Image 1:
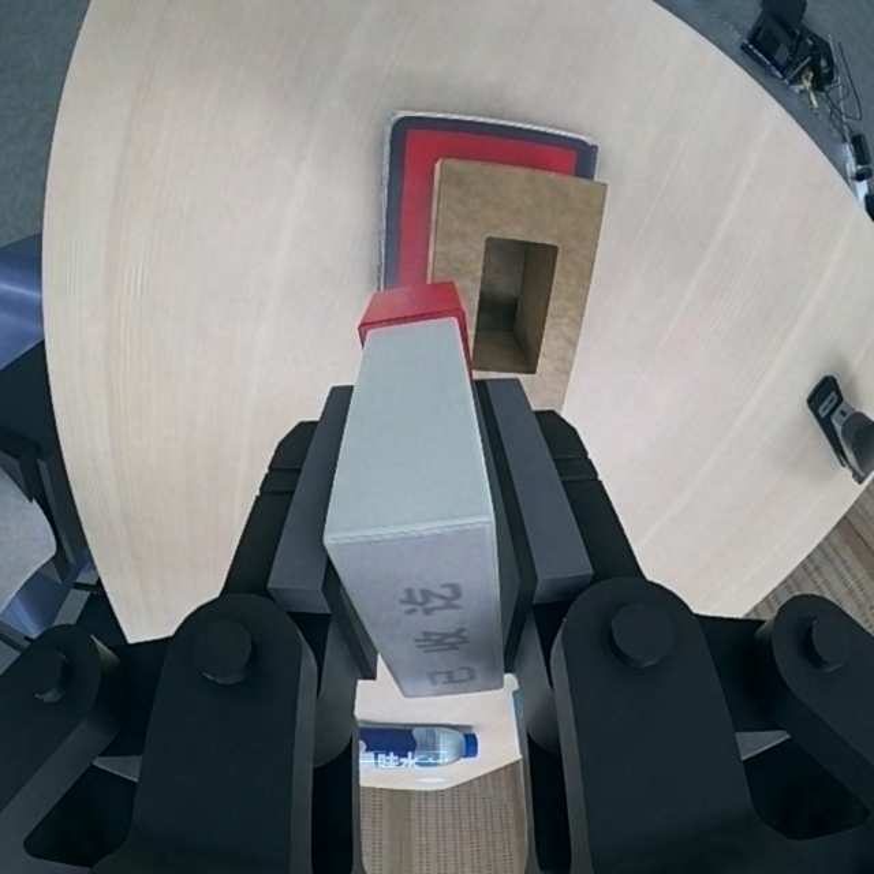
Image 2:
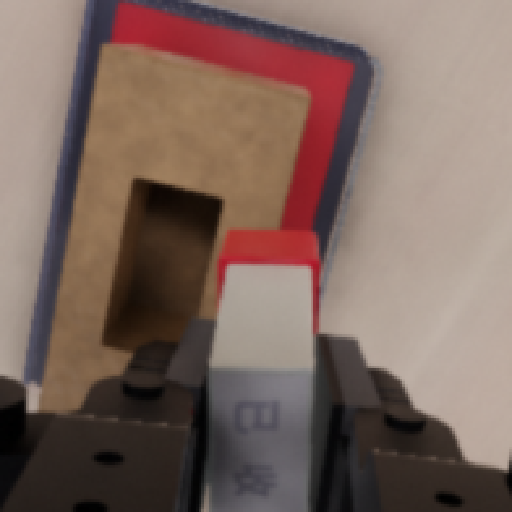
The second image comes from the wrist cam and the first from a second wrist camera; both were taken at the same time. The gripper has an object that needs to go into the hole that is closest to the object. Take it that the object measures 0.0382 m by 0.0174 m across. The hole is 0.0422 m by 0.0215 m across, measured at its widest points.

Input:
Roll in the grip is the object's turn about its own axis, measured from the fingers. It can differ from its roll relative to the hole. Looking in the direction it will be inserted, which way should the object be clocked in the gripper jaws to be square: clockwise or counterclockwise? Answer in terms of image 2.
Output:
Clockwise
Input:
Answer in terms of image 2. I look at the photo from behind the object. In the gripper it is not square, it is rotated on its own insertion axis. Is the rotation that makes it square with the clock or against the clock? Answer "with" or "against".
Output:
with
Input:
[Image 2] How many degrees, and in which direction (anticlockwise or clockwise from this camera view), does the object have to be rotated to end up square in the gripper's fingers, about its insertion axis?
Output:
6°, clockwise
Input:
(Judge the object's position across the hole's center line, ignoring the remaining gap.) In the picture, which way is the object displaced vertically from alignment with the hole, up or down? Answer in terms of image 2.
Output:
Down
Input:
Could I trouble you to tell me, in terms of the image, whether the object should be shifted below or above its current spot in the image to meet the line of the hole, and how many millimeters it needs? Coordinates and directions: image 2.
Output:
Above, 1.4 mm
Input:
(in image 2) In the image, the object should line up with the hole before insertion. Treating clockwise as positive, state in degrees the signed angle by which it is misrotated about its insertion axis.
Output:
-12°
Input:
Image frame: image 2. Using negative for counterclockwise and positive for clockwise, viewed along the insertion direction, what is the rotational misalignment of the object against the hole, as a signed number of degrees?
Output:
-12°
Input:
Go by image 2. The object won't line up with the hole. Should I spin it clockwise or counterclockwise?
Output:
Spin it 12° clockwise.
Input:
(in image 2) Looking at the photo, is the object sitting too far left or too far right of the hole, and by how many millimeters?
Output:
Too far right, 26.3 mm
